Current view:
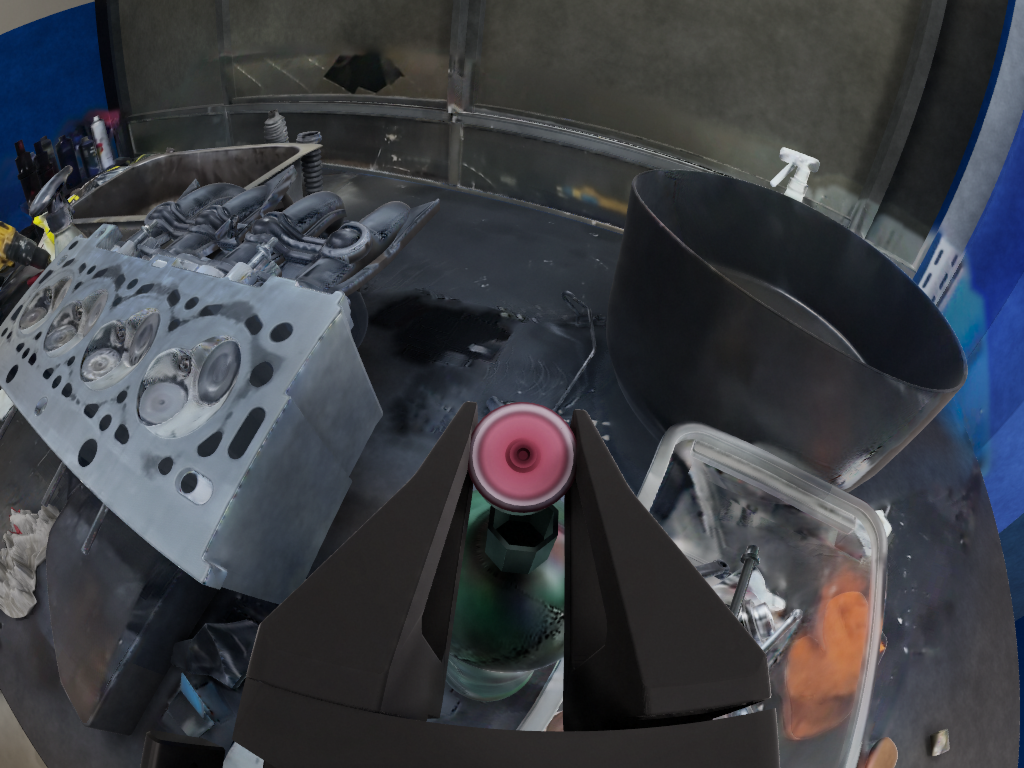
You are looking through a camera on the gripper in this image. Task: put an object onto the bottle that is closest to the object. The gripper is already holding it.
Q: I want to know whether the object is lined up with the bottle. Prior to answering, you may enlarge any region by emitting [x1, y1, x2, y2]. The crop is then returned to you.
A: [430, 390, 660, 620]
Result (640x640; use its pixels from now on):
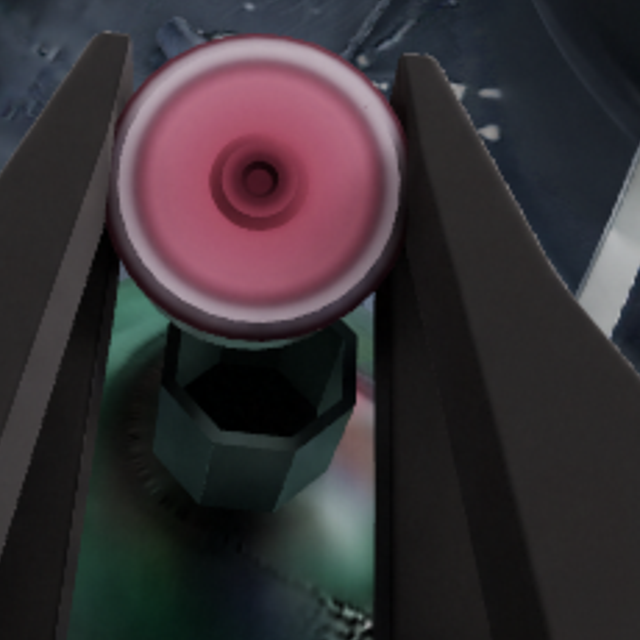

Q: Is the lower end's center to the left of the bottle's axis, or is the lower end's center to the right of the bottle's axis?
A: Left

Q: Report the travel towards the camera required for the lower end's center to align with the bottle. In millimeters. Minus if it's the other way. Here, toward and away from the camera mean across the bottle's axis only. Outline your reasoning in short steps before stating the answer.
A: Lower end at (252, 216), bottle at (261, 360)
Gap along the axis ≈ 10.8 mm
Pushed straight on, it lands at (240, 274)
Its miss has a component of 79.7 px further from the camera
Scale that way ≈ 8.56 px/mm
Offset = 79.7 / 8.56 = 9.3 mm
Final answer: 9.3

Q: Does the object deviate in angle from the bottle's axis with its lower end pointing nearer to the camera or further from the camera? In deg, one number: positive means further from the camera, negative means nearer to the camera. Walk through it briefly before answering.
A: If it were straight, the object would be seen about 34° from end-on
It's seen about 8° from end-on
Its top leans 34 - 8 = 26° nearer to the camera, so its lower end points further from the camera
Final answer: 26

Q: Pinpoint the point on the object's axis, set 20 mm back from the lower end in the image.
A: (259, 181)

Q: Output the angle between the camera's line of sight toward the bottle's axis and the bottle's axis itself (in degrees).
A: 28°

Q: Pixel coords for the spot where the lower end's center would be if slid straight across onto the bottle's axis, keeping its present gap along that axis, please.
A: (276, 307)

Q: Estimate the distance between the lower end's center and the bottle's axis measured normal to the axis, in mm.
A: 10.2 mm
